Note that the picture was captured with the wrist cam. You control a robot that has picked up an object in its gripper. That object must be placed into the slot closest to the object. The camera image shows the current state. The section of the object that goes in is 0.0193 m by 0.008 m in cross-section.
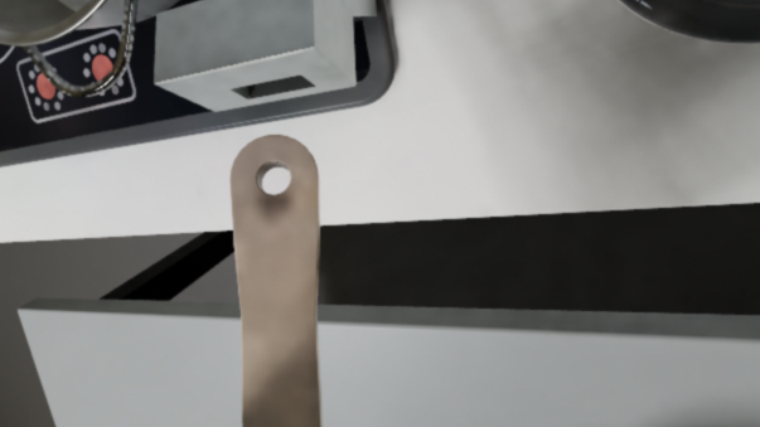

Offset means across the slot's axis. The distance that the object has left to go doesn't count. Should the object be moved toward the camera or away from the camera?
away from the camera
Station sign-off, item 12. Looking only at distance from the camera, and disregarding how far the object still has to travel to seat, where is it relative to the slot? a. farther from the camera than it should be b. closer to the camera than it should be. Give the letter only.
b
